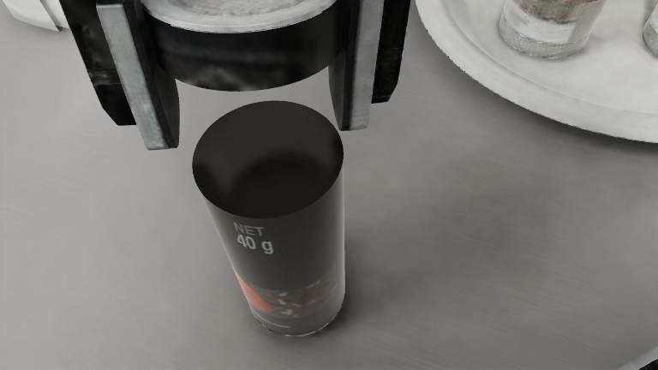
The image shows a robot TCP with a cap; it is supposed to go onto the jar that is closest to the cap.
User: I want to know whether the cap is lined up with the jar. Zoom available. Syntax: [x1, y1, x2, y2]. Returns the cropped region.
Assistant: [90, 0, 420, 330]
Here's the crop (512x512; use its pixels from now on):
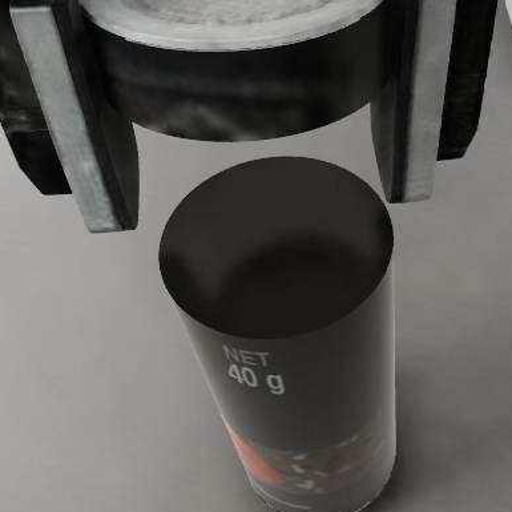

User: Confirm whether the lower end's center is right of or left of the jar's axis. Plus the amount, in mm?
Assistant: 1.3 mm right

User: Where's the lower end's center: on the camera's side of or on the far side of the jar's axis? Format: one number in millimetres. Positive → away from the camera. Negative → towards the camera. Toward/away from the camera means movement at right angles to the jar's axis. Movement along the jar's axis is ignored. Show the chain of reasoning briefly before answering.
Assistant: Lower end at (249,61), jar at (276,239)
Gap along the axis ≈ 33.0 mm
Pushed straight on, it lands at (279,216)
Its miss has a component of 22.0 px away from the camera
Scale that way ≈ 4.37 px/mm
Offset = 22.0 / 4.37 = 5.0 mm
=> 5.0

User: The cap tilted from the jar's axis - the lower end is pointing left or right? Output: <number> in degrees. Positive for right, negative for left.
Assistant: -4

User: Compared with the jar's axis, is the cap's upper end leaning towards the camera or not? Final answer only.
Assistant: No

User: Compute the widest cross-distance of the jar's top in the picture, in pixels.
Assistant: 236

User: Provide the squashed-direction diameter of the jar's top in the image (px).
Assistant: 180

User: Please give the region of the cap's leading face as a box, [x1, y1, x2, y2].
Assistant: [100, 0, 393, 141]

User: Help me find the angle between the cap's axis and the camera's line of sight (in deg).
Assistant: 63

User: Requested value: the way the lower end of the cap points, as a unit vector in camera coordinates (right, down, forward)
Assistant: [0.01, 0.72, 0.70]

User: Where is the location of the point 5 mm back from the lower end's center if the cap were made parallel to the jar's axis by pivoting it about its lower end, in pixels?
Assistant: (243,30)

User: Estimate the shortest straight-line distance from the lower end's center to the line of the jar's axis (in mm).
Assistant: 5.2
